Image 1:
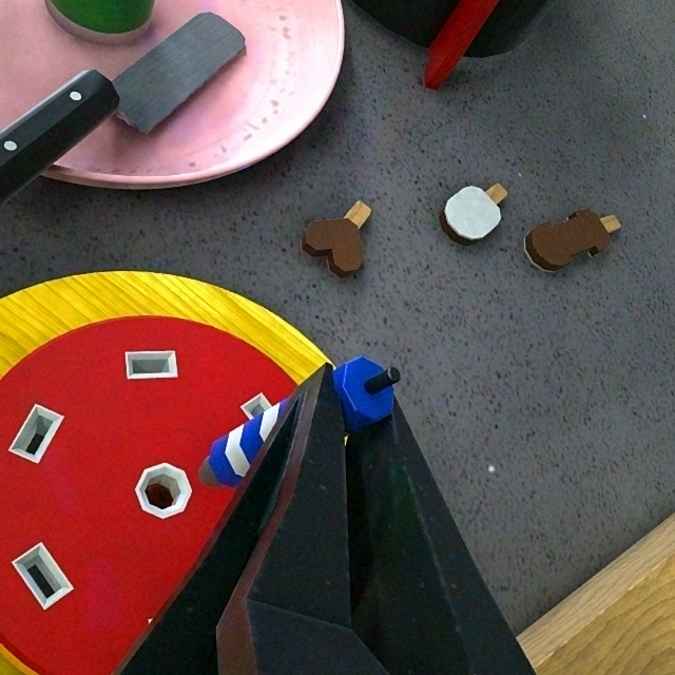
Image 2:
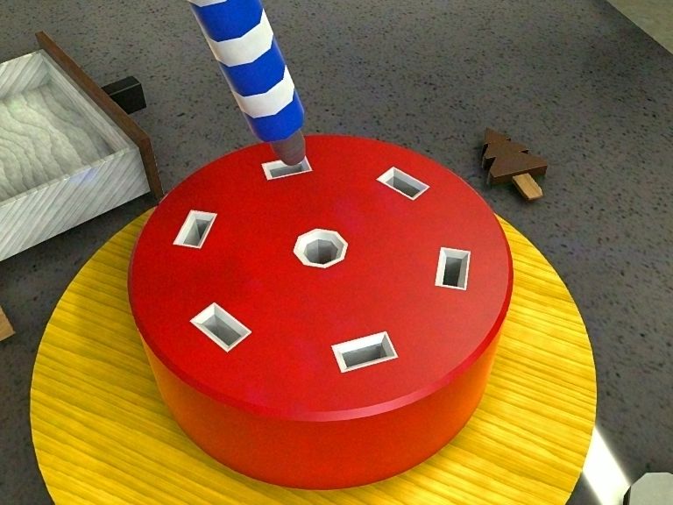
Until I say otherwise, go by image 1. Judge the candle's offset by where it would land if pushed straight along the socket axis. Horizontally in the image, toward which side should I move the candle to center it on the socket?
The left.

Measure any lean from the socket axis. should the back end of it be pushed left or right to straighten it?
left

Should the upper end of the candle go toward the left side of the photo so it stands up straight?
Yes

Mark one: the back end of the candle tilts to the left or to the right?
right

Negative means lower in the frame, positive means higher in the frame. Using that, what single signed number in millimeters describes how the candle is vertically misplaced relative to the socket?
-2.8 mm

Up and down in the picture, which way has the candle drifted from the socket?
Down

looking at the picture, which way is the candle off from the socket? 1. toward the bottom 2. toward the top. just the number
1

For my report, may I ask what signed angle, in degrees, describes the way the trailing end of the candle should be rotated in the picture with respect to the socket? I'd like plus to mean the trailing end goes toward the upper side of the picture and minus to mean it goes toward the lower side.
-3°
